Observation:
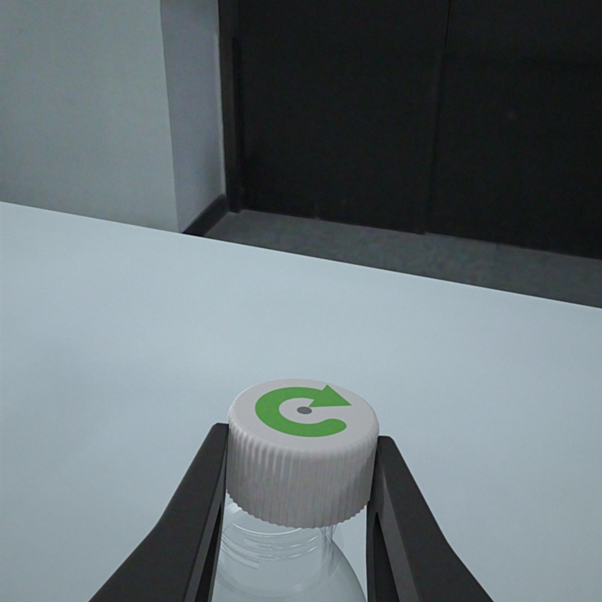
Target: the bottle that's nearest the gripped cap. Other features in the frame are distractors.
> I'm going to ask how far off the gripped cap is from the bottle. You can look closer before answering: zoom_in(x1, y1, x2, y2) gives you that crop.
zoom_in(160, 322, 440, 602)
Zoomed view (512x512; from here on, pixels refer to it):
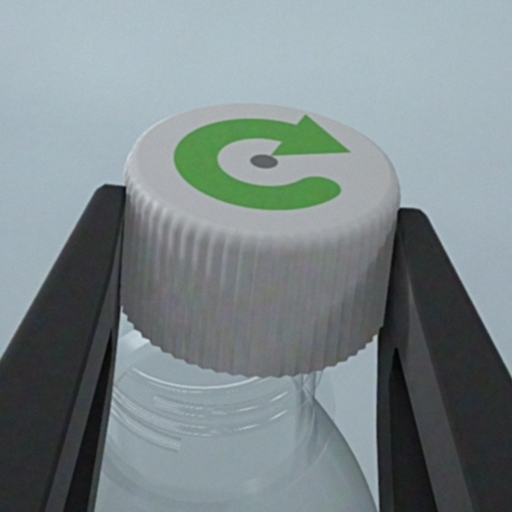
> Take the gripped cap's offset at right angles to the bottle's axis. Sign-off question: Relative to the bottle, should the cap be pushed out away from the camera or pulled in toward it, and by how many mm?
Out away from the camera, 2 mm
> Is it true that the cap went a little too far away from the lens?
No
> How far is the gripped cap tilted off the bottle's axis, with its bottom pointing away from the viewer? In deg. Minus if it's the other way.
-9
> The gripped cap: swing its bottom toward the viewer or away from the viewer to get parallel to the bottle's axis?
Away
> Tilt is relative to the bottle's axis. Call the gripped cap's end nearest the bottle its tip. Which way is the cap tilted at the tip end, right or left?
Left
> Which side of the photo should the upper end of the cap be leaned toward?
The left.
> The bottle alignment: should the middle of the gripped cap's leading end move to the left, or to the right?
Left
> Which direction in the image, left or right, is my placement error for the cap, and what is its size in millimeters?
Right, 6 mm
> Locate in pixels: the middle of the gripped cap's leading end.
(251, 289)
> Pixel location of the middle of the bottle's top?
(205, 304)
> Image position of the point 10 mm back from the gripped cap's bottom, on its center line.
(259, 215)
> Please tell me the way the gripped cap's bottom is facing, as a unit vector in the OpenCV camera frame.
[-0.08, 0.93, 0.35]
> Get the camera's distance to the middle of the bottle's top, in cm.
16.2 cm
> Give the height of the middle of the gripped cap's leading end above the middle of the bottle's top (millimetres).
5
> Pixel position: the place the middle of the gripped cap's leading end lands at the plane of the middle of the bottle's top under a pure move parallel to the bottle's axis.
(251, 320)
